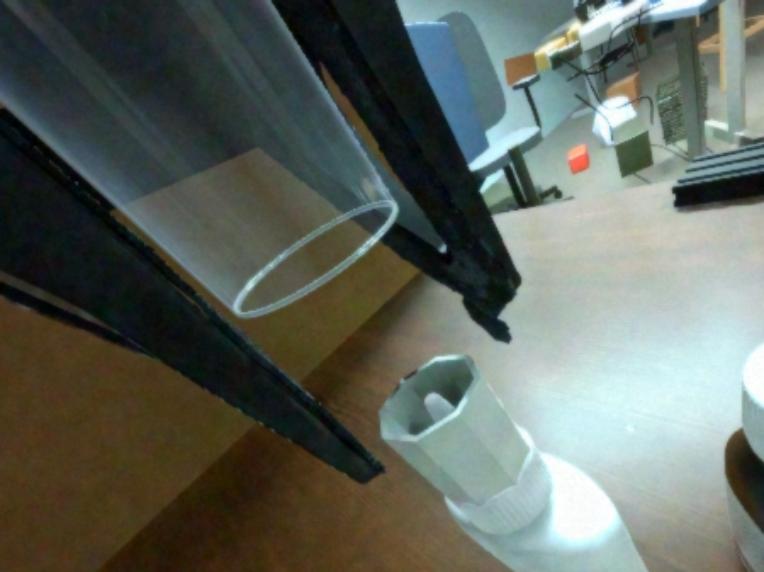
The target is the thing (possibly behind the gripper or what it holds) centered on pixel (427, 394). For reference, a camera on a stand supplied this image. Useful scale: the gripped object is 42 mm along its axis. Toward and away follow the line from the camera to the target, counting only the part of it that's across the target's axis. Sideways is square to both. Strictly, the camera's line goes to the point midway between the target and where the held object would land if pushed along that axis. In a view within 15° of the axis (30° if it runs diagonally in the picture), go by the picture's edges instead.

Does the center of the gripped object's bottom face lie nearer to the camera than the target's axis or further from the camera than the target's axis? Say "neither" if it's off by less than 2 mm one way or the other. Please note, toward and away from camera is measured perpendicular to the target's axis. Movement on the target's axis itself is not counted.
Further

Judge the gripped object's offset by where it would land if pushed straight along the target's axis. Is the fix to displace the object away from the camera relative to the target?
No

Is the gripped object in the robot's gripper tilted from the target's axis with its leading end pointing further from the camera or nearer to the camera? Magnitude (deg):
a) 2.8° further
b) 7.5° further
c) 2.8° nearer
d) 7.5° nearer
a

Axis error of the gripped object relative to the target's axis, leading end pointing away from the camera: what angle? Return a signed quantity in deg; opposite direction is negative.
2.8

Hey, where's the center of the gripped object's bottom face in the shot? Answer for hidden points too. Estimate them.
(317, 256)

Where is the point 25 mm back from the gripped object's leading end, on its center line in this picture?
(161, 67)

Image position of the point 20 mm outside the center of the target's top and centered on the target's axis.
(364, 320)

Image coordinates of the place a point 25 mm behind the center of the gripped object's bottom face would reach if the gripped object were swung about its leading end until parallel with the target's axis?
(161, 70)

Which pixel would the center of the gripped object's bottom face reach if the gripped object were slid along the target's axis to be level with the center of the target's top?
(427, 386)
